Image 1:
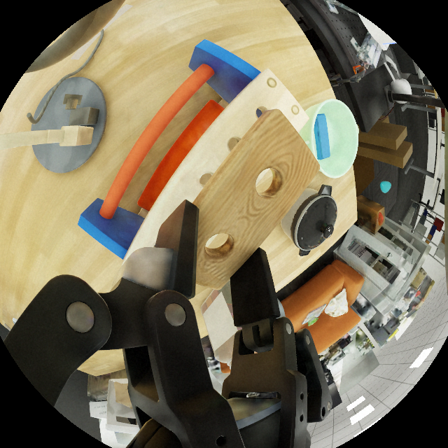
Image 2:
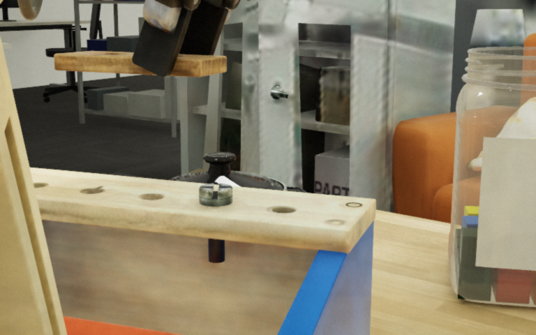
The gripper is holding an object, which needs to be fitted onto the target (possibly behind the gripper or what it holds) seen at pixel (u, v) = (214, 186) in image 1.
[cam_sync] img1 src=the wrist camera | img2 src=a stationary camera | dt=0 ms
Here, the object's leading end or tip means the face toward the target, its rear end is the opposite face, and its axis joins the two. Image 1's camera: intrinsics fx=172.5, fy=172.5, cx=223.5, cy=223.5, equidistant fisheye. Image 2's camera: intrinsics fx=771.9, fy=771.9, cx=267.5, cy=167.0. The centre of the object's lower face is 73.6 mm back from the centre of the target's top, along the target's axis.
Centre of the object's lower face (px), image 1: (237, 206)
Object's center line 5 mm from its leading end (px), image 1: (241, 211)
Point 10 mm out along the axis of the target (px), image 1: (217, 189)
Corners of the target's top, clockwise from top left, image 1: (268, 67), (310, 118), (175, 289), (120, 267)
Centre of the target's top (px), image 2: (159, 193)
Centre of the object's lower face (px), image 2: (141, 71)
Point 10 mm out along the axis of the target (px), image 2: (159, 176)
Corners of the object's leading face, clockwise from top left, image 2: (52, 70), (91, 65), (227, 72), (199, 77)
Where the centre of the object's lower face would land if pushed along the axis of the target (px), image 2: (145, 197)
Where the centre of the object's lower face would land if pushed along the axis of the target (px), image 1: (206, 176)

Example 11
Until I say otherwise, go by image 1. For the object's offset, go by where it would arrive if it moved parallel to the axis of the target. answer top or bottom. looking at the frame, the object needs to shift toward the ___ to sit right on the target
bottom

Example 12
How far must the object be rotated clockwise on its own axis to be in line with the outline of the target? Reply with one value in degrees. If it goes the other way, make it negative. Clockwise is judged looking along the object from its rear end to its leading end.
0.6

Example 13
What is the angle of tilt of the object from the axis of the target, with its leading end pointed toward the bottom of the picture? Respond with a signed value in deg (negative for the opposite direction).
-1.3

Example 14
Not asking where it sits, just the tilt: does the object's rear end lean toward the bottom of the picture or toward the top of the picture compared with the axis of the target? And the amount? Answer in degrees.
Down, 1.3°

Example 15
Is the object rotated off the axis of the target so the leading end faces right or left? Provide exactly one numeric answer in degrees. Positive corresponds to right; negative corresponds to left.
-0.7

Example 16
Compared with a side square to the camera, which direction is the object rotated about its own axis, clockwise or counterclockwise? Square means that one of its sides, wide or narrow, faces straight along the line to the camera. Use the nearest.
Counterclockwise

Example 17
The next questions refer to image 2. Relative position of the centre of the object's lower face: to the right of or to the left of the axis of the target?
Left

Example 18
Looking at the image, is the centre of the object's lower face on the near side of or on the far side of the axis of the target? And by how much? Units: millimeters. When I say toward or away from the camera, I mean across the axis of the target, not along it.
Near side, 8.8 mm

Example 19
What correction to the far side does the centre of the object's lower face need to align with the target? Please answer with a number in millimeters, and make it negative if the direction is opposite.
8.8
